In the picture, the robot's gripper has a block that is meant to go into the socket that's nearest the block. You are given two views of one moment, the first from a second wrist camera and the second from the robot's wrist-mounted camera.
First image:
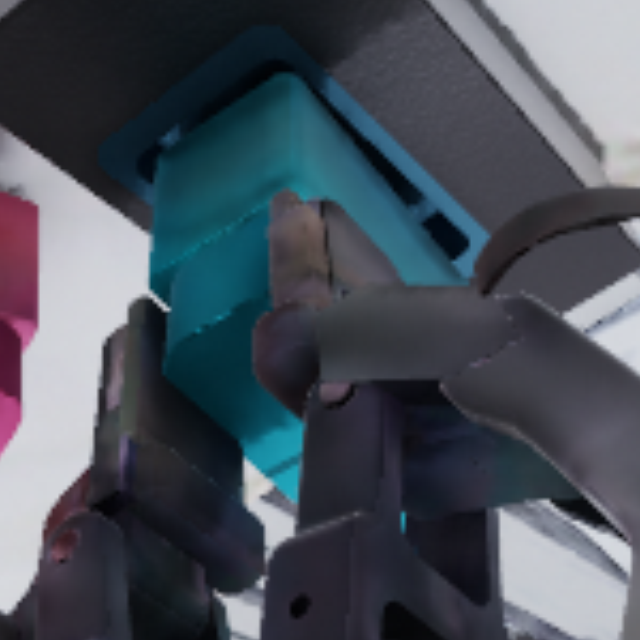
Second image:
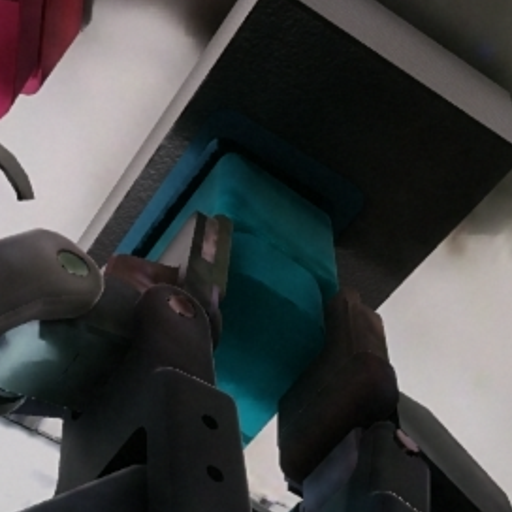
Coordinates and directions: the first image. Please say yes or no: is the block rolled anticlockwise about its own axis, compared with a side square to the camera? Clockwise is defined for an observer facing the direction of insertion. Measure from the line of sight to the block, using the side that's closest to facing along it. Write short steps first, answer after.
Across its leading end, its midline runs from x=254, y=269 to x=390, y=186
Square to the camera, that would run from x=237, y=235 to x=404, y=223
So it's rolled about 32° anticlockwise
Final answer: Yes
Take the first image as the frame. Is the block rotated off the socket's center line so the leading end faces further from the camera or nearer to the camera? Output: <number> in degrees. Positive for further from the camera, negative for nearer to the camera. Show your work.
Leading end at x=320, y=229
10 mm back along its center line: x=323, y=260
If it were straight, that would be at x=329, y=265
The difference has a component of 5.6 px nearer to the camera
At about 3.74 px/mm, that's 5.6 / 3.74 = 1.5 mm
Its back end leans asin(1.5 / 10) = 9° that way, so its leading end points further from the camera
Final answer: 9
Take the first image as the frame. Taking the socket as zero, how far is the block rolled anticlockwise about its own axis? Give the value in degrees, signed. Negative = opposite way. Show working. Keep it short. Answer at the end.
Across its leading end, its midline runs from x=254, y=269 to x=390, y=186
Matched to the socket, that would run from x=256, y=272 to x=388, y=184
So it's rolled about 3° clockwise
Final answer: -3
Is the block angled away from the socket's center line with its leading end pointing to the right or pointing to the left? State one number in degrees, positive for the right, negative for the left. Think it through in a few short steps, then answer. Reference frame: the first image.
Leading end at x=320, y=229
10 mm back along its center line: x=323, y=260
If it were straight, that would be at x=329, y=265
The difference has a component of 5.3 px to the left
At about 5.32 px/mm, that's 5.3 / 5.32 = 1.0 mm
Its back end leans asin(1.0 / 10) = 6° that way, so its leading end points to the right
Final answer: 6
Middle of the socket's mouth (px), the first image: x=313, y=208
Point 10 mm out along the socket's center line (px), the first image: x=321, y=242
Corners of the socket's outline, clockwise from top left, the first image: x=126, y=165, x=276, y=50, x=477, y=246, x=341, y=332
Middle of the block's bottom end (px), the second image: x=207, y=280
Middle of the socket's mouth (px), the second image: x=208, y=264
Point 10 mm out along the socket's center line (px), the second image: x=203, y=286
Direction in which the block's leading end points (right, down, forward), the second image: [0.03, -0.43, 0.90]
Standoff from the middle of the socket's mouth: 7.0 mm
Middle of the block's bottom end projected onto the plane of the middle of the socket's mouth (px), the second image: x=211, y=264
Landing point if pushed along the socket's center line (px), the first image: x=315, y=205
